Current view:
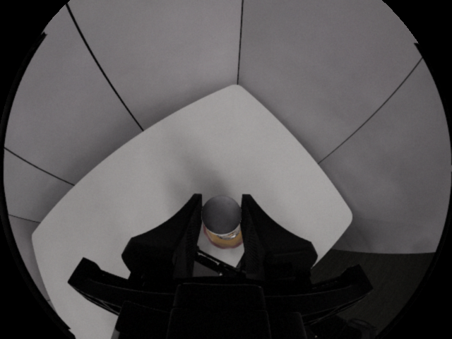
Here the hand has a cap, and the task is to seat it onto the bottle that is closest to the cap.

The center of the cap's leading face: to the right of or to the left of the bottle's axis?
left
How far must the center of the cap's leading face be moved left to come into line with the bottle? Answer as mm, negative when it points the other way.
-4.4
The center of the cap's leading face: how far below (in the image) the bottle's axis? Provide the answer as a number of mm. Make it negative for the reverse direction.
-5.9
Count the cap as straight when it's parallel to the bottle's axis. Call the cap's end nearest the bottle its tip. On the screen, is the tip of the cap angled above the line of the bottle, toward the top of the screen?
No
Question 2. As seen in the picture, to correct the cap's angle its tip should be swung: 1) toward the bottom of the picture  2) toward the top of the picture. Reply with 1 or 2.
2
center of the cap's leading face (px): (221, 217)
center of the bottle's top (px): (227, 225)
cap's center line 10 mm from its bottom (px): (221, 214)
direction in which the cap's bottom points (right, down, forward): [0.00, 0.48, 0.88]
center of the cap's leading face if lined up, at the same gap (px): (227, 224)
